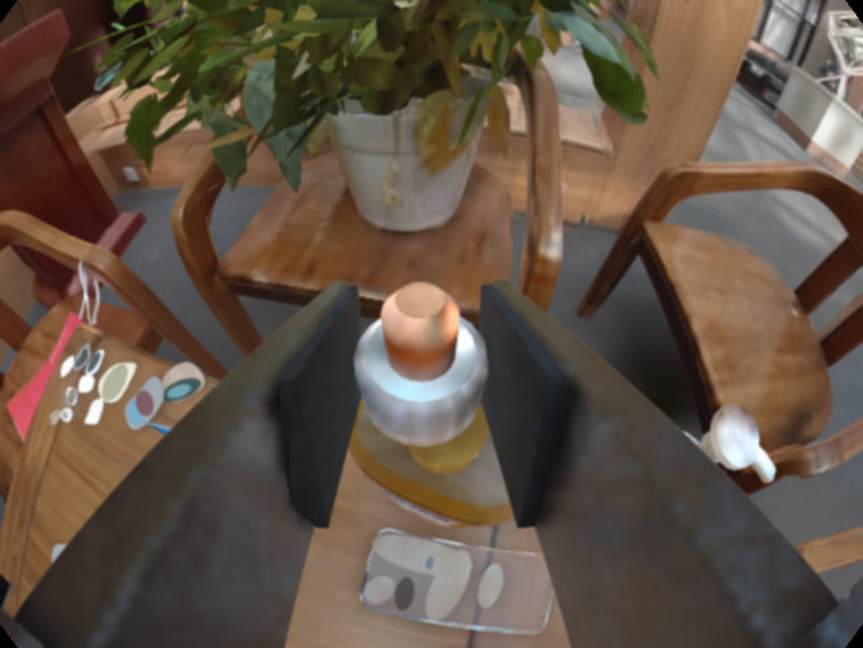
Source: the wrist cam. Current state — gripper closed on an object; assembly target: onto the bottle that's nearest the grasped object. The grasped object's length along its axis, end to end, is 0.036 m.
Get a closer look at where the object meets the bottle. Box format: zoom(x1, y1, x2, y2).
zoom(330, 270, 590, 530)
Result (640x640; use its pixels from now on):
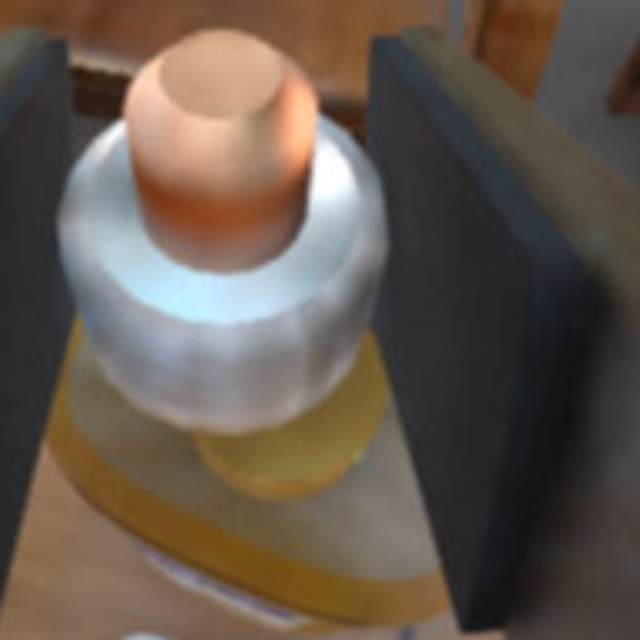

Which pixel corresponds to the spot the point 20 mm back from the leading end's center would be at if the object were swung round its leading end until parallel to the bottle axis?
(223, 217)

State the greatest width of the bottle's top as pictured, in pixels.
206

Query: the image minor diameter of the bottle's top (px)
193

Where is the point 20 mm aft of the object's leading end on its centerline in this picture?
(223, 194)

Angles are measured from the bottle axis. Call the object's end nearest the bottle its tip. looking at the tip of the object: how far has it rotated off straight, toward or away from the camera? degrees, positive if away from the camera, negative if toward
-7°

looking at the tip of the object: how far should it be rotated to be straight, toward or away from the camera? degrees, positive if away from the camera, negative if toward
+7°

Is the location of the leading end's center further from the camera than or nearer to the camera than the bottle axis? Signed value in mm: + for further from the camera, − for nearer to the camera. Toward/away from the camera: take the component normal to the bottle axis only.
4

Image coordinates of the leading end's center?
(225, 300)

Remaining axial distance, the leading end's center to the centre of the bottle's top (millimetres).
14 mm

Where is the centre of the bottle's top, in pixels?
(286, 380)

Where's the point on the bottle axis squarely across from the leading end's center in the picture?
(293, 342)

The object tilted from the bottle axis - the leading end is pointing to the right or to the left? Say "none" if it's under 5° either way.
none

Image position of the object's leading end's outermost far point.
(236, 184)

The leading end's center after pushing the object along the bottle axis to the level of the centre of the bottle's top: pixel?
(227, 343)
